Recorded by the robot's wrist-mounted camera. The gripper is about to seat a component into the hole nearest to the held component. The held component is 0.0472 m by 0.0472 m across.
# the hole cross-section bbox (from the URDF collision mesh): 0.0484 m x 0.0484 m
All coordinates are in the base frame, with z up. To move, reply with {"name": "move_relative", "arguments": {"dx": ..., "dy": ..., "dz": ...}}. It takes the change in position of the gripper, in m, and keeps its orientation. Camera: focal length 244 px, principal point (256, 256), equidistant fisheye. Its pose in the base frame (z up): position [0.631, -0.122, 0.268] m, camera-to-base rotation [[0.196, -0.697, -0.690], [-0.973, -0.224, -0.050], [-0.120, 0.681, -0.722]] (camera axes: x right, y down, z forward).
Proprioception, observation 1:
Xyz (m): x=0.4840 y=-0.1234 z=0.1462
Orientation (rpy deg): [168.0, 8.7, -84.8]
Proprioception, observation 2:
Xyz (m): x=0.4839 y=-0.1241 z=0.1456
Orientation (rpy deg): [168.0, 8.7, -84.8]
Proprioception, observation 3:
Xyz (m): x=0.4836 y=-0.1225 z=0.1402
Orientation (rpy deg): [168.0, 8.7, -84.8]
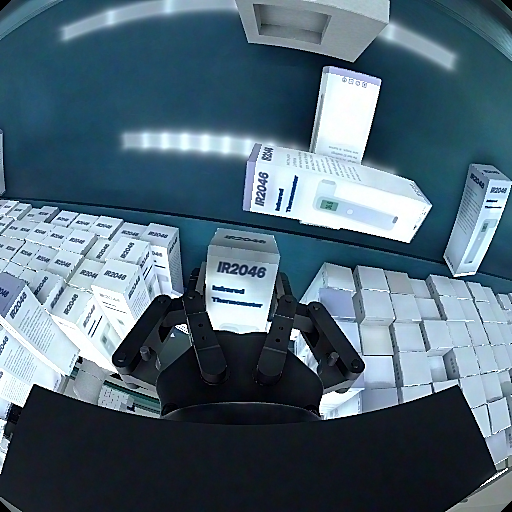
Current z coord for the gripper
0.1402 m

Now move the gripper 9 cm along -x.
{"name": "move_relative", "arguments": {"dx": -0.0900, "dy": 0.0000, "dz": 0.0000}}

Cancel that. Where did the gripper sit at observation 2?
x=0.4839 y=-0.1241 z=0.1456
